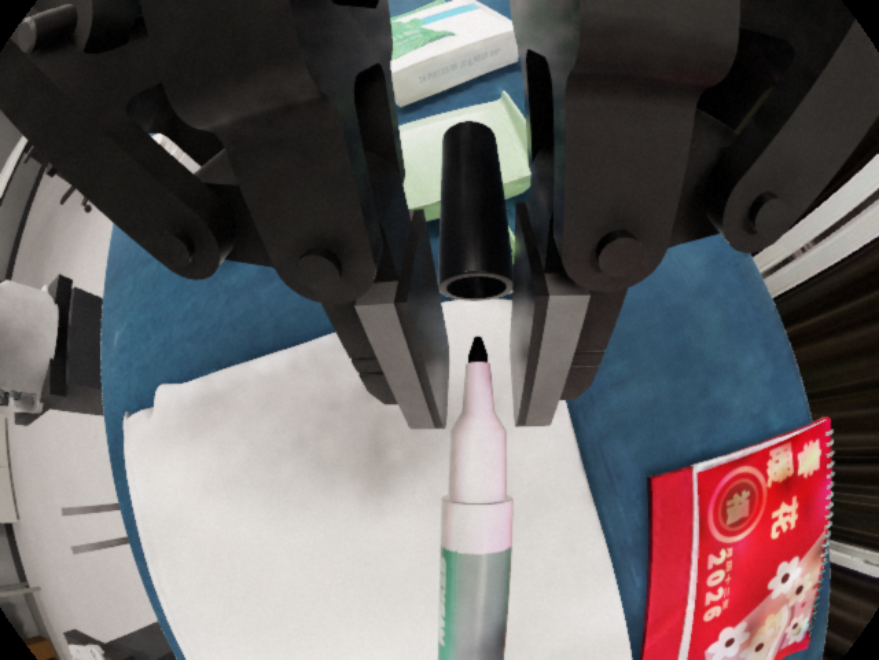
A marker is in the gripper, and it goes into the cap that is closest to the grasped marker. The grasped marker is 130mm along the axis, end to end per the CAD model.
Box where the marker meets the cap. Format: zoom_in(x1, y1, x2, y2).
zoom_in(380, 260, 610, 490)
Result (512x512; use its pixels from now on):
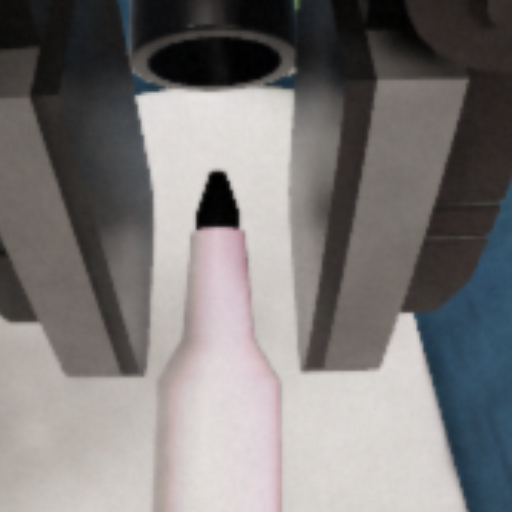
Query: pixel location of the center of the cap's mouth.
(214, 63)
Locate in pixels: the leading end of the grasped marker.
(217, 172)
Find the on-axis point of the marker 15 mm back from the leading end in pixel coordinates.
(218, 327)
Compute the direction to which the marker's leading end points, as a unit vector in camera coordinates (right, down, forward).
[0.02, -0.96, 0.28]
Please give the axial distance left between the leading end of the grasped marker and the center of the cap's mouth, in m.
0.009
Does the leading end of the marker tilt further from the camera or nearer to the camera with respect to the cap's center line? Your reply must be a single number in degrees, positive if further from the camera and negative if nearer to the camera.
+1
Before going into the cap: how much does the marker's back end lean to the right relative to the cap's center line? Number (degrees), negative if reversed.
-1
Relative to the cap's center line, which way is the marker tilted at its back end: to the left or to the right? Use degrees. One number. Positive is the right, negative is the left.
-1
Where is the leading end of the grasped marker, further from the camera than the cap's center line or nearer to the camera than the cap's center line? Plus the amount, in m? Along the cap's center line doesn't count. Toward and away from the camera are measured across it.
0.006 m further
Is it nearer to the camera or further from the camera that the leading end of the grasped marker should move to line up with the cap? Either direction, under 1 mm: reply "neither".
Nearer
